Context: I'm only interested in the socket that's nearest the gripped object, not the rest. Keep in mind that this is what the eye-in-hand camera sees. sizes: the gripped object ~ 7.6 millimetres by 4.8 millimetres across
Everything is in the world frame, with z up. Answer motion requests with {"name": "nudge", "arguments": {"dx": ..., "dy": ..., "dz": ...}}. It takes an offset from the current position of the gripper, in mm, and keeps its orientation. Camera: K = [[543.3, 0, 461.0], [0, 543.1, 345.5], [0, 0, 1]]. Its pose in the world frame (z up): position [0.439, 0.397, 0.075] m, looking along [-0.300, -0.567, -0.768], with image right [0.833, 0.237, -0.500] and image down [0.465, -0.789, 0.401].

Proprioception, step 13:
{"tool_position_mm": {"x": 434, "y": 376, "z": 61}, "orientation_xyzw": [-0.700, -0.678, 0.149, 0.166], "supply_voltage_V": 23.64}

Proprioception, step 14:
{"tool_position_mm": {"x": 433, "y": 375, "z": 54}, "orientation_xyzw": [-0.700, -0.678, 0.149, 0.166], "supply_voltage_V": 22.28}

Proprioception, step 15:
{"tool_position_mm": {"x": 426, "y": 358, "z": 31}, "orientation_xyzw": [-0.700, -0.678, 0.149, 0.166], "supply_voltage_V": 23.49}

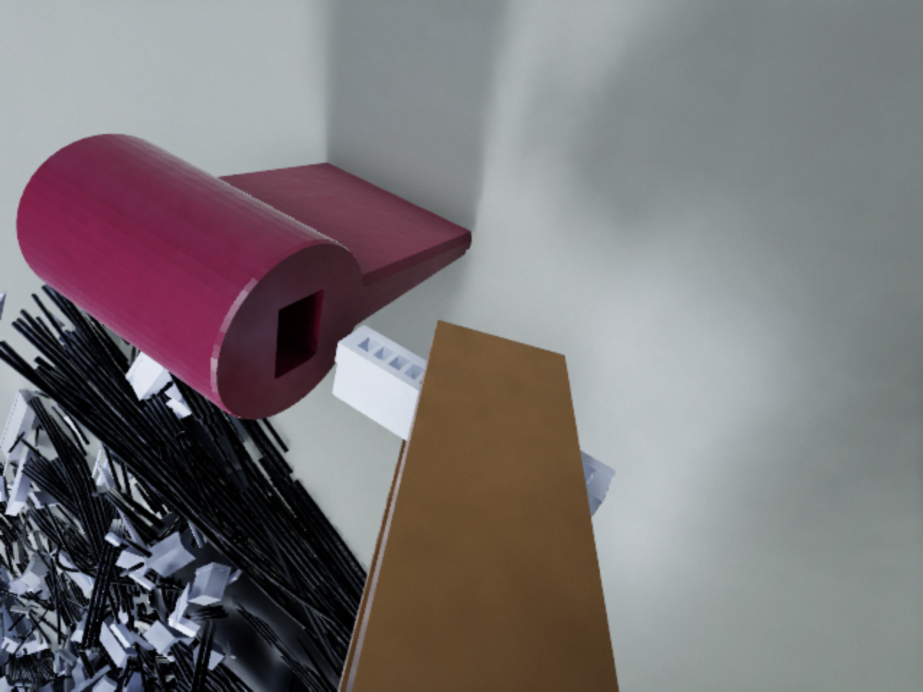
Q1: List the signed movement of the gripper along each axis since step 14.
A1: {"x": -7, "y": -17, "z": -23}
